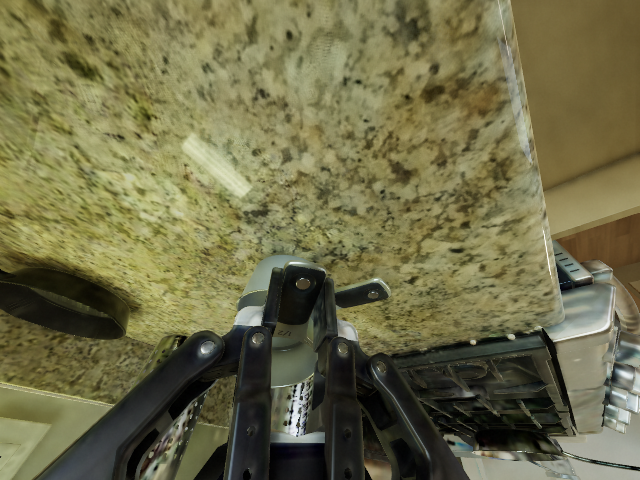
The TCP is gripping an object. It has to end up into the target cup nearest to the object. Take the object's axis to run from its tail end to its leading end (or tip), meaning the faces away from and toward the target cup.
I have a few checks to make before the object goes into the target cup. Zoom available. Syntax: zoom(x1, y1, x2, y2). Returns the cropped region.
zoom(210, 250, 360, 400)
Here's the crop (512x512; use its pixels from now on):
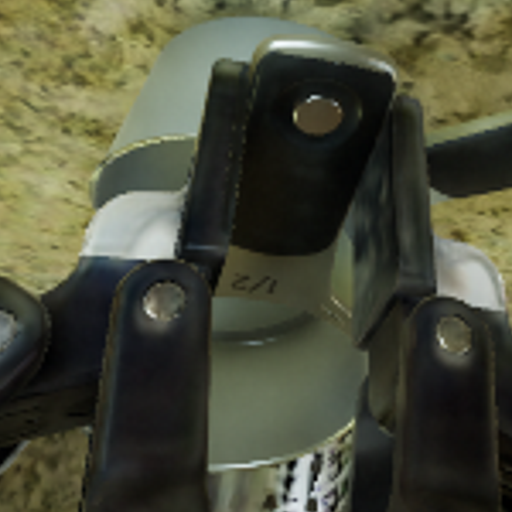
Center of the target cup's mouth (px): (243, 222)
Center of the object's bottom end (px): (233, 266)
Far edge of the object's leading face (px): (220, 338)
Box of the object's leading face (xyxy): [108, 179, 354, 339]
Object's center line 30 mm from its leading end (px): (222, 375)
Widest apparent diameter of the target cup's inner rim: 299 px
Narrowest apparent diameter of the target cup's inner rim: 139 px
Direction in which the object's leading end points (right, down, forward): [-0.08, -0.51, 0.86]
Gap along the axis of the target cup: 12.1 mm
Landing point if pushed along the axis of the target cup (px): (243, 224)
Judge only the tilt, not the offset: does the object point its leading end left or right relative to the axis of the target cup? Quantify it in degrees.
Left, 6 deg
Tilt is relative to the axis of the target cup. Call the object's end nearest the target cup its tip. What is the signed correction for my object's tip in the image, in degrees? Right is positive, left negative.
6°
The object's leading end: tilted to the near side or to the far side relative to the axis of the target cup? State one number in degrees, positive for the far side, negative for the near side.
15
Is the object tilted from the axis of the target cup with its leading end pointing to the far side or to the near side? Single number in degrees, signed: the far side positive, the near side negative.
15
